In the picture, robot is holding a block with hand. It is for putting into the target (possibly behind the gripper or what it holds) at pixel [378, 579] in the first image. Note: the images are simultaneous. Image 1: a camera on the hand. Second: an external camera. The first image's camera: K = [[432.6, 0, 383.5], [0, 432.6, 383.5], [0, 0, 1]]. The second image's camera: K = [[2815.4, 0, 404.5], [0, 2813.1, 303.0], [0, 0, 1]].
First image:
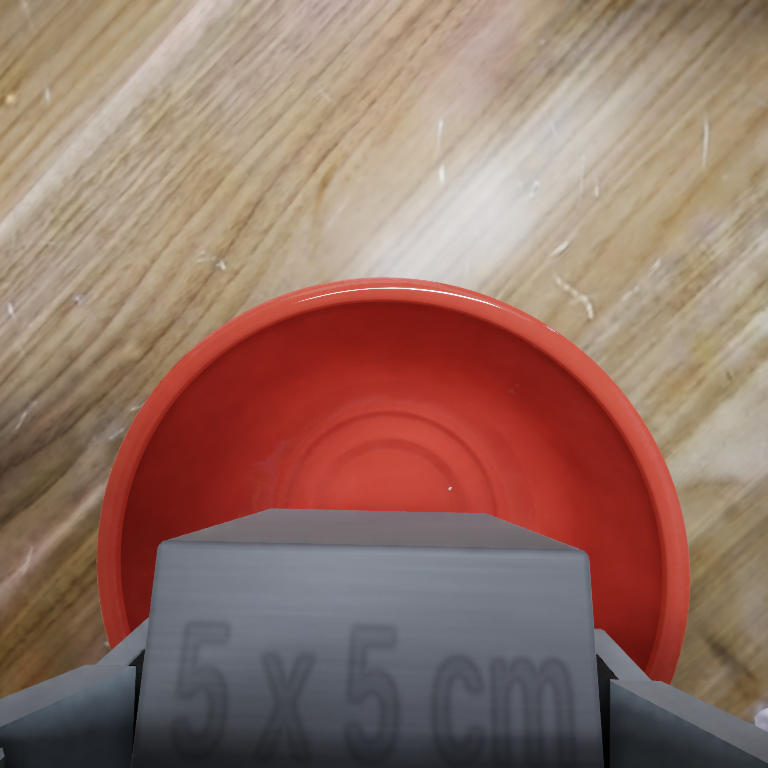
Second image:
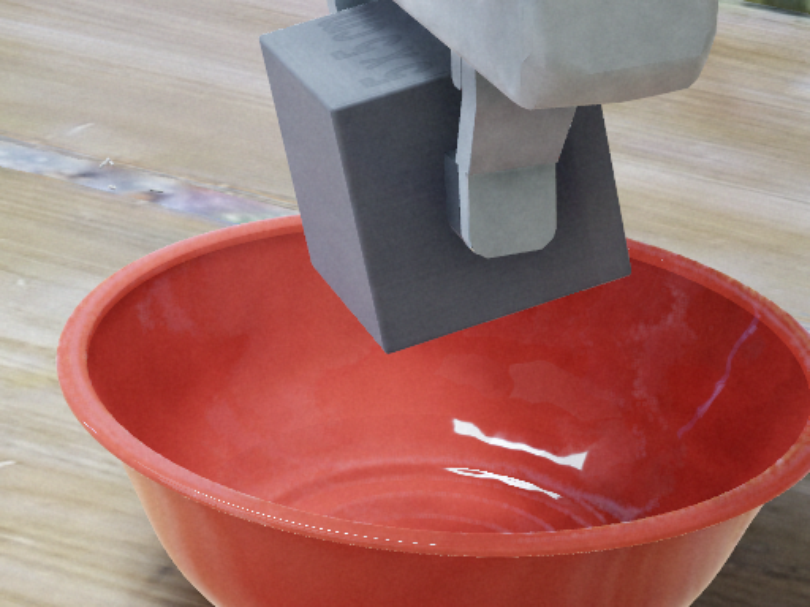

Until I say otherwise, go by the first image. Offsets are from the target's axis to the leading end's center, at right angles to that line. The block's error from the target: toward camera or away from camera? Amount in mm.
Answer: Away from camera, 3 mm.
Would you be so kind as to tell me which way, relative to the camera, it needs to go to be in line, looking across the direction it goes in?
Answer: Toward the camera
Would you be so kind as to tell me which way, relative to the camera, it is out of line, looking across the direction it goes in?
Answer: Away from the camera
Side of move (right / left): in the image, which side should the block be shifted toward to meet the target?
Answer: Left
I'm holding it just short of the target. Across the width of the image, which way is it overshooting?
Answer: To the right.
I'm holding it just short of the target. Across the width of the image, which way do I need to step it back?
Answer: To the left.
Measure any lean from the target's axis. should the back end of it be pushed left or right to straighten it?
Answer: left
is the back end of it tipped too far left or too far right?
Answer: right
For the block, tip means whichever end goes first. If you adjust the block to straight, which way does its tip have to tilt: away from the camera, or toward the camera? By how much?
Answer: Toward the camera, 14 degrees
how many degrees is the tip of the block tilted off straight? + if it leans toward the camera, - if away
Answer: -14°
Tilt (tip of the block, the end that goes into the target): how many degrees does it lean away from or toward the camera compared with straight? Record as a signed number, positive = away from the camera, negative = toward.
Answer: 14°
